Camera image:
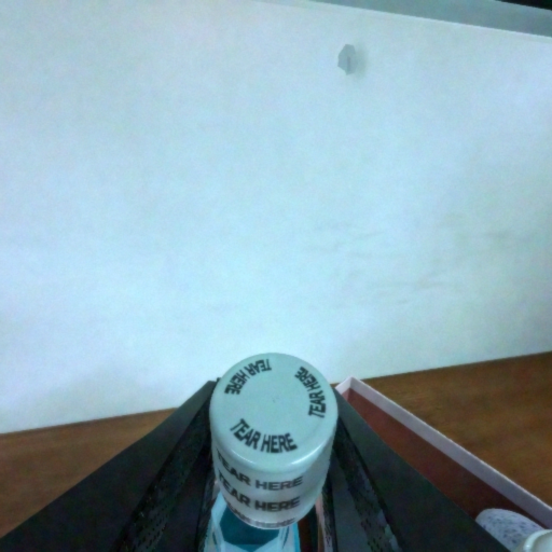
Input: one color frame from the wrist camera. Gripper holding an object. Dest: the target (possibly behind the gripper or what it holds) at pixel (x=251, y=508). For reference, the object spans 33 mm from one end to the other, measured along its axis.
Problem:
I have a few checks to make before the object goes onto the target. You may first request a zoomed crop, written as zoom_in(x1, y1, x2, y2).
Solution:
zoom_in(80, 242, 390, 552)
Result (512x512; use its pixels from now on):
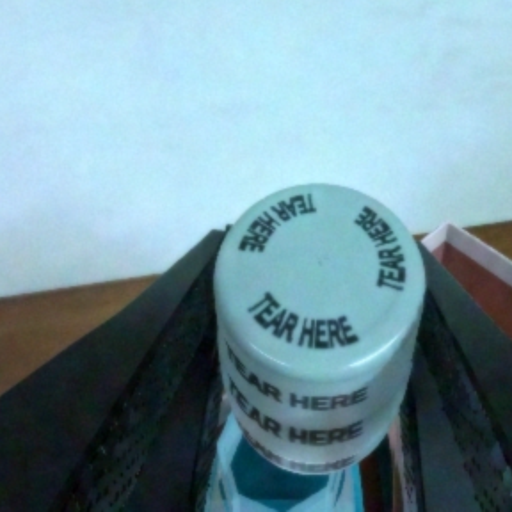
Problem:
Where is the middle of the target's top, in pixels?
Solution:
(282, 439)
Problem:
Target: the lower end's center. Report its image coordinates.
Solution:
(314, 366)
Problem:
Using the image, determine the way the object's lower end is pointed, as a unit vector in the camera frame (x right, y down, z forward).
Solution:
[-0.04, 0.84, 0.55]
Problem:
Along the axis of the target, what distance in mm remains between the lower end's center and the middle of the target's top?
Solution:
24 mm
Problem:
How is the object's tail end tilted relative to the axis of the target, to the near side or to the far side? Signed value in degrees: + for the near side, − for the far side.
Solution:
8
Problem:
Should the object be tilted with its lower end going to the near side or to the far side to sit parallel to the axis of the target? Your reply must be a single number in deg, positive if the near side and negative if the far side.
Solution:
8
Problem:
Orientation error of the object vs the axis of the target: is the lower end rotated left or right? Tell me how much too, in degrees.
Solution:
0°
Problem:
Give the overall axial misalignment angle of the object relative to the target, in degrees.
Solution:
8°
